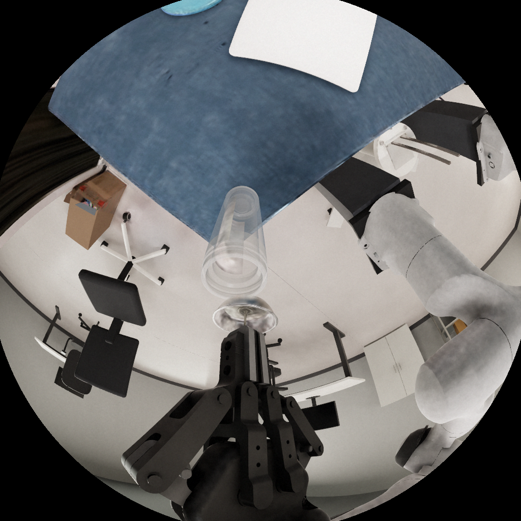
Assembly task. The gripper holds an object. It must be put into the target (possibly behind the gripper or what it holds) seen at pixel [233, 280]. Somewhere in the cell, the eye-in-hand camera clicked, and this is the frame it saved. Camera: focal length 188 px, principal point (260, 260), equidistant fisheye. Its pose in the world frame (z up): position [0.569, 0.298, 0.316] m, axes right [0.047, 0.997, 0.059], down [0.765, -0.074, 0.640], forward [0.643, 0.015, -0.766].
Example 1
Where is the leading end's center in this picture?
(246, 305)
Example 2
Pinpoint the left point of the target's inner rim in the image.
(205, 279)
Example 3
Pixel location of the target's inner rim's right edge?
(263, 281)
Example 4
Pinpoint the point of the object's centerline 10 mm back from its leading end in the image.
(245, 316)
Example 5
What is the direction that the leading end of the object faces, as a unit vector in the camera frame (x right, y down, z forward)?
[0.01, -0.69, 0.73]
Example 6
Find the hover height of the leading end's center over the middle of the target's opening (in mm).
34.3 mm
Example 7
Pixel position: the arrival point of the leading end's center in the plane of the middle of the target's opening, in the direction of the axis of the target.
(245, 274)
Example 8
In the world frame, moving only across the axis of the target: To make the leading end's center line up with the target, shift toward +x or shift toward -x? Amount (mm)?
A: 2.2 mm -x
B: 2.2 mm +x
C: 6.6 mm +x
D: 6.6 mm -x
C
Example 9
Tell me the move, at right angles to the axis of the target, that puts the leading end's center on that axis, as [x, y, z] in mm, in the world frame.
[6.6, -11.7, 0.0]
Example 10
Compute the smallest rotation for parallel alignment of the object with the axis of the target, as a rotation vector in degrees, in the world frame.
[-4, -3, 0]
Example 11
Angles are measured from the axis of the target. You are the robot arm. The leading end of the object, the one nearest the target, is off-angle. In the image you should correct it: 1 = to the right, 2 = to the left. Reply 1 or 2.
2
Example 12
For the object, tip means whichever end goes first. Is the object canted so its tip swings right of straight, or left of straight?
Right
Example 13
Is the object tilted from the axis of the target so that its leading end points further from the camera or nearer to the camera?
Nearer
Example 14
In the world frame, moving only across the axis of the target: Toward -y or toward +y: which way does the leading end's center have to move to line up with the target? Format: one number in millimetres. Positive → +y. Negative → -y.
-11.7
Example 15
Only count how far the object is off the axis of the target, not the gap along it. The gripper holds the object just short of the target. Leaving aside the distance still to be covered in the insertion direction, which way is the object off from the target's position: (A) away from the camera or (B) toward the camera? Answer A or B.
B
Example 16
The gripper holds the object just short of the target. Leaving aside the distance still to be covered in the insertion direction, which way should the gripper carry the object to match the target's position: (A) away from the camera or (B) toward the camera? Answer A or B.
A
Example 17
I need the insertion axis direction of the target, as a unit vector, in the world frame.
[0.00, 0.00, -1.00]
